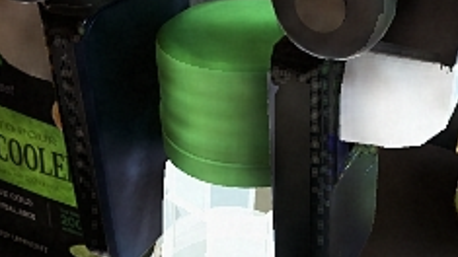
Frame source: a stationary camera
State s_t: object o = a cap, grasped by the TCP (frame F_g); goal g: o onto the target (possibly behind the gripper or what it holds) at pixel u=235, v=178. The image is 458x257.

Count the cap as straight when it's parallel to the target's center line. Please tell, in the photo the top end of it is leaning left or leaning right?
left
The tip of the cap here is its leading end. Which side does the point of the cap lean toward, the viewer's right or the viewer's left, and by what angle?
The viewer's right, 6°
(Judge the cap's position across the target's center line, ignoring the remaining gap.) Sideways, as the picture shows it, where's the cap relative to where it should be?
Too far right
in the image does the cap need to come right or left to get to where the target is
left
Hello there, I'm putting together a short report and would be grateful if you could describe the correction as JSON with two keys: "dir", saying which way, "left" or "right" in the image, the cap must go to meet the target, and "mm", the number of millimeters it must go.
{"dir": "left", "mm": 2.4}
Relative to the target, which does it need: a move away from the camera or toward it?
toward
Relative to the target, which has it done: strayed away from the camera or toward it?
away
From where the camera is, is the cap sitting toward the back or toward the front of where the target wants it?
back
